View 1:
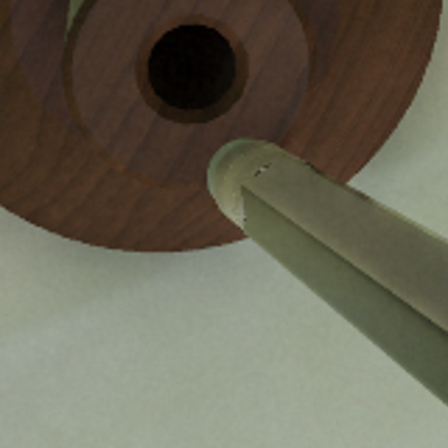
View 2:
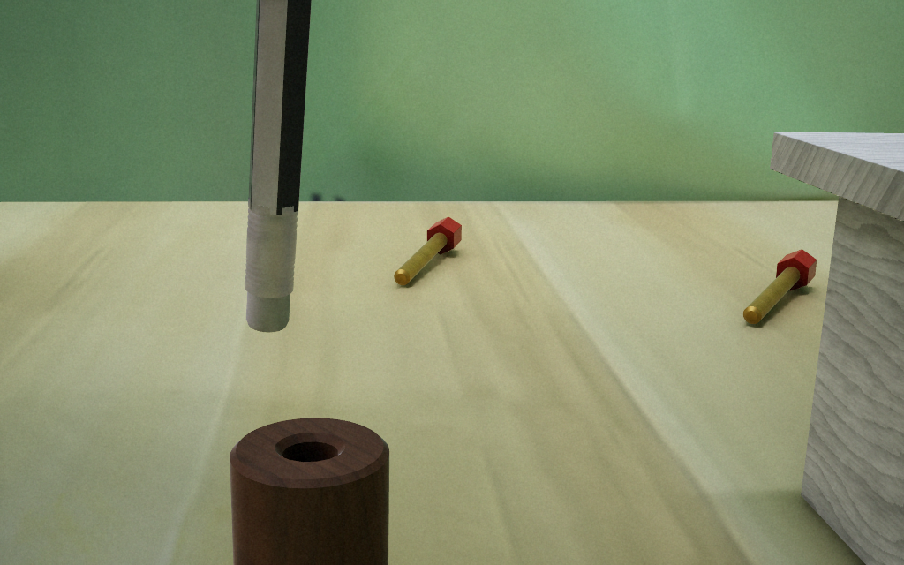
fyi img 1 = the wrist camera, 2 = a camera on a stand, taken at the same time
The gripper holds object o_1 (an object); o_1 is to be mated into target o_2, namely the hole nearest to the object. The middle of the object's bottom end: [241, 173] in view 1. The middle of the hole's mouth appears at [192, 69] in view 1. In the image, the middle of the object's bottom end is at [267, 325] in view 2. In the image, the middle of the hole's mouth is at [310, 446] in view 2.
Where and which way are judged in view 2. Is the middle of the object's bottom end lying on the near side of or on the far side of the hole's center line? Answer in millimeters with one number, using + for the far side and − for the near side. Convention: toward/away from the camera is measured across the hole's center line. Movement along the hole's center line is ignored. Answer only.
-0.6
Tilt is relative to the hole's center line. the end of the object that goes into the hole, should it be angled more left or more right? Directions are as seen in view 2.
right
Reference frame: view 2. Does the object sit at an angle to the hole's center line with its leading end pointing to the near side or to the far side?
far side
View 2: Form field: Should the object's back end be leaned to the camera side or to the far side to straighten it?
The back end should be leaned 9° to the far side.
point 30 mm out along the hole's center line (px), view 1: [208, 138]
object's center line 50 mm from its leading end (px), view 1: [378, 266]
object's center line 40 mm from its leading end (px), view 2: [280, 73]
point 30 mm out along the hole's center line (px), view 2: [308, 270]
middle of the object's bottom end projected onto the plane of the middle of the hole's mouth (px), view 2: [270, 449]
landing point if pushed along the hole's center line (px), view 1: [226, 121]
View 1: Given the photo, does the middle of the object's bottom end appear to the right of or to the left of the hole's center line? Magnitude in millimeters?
right, 3.3 mm
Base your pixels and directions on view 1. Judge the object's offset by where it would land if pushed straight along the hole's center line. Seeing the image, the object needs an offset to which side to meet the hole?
The left
